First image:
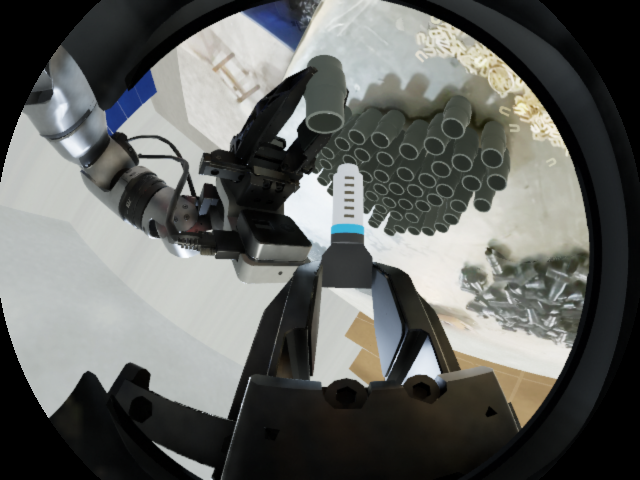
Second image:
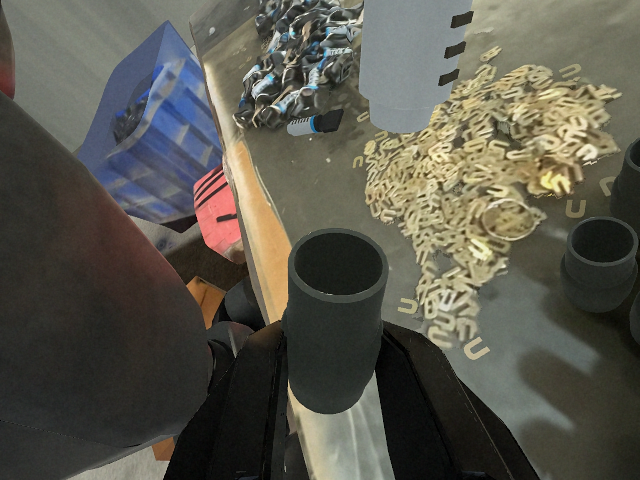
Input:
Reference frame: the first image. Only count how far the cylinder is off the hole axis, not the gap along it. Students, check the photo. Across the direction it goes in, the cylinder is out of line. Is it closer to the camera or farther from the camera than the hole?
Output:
Farther

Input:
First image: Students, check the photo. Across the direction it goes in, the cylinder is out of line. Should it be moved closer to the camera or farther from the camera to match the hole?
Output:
Closer

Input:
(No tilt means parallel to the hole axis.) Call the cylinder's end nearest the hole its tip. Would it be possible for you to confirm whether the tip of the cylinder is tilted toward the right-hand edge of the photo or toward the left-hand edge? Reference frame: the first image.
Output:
It is tilted toward the right-hand edge.

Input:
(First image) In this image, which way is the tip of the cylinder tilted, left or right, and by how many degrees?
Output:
Right, 2 degrees

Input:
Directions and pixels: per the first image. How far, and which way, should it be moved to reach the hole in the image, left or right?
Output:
11 mm left

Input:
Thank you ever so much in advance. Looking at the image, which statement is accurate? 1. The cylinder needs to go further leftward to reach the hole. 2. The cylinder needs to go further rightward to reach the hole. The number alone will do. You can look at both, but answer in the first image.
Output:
1

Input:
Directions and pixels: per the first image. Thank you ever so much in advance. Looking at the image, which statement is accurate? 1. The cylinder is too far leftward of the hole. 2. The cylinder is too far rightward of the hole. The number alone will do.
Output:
2
